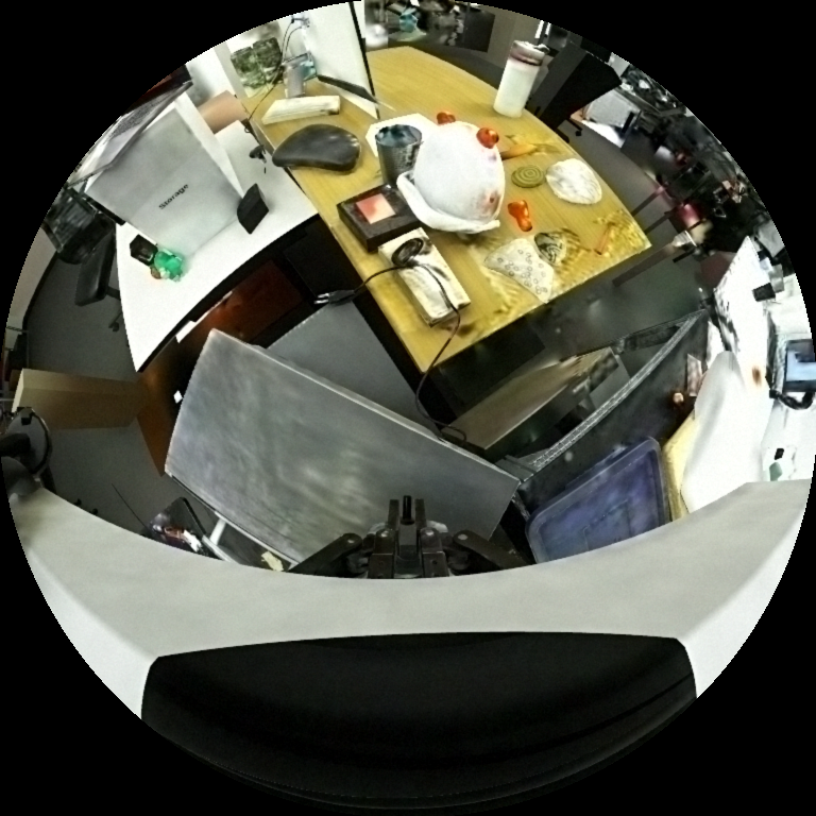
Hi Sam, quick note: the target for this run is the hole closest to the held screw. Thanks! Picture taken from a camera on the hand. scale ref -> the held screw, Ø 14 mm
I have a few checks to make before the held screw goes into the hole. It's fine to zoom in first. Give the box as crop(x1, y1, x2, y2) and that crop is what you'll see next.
crop(350, 450, 480, 580)
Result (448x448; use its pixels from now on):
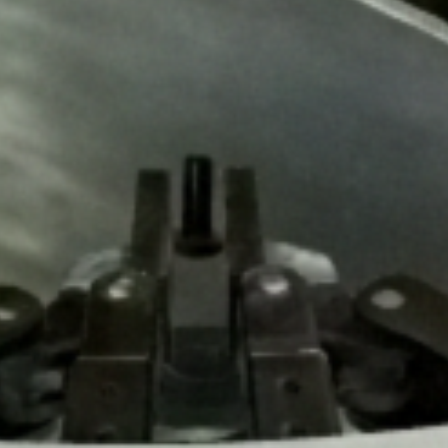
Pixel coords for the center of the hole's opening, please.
(203, 363)
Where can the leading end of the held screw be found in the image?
(195, 256)
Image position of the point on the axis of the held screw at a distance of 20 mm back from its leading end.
(197, 164)
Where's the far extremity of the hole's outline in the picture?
(204, 347)
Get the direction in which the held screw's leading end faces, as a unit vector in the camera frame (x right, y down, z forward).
[-0.02, 0.99, -0.12]
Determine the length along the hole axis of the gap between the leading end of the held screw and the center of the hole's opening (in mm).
34.4 mm
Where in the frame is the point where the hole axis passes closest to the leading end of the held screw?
(206, 230)
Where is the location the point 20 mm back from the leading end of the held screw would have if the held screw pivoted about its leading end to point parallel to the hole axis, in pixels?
(197, 166)
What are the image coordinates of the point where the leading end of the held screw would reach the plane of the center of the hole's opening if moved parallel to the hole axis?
(193, 395)
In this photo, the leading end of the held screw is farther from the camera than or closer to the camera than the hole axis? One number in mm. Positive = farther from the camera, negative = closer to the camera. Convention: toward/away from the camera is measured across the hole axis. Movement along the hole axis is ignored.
-15.4
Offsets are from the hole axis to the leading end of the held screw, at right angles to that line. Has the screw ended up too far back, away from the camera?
No
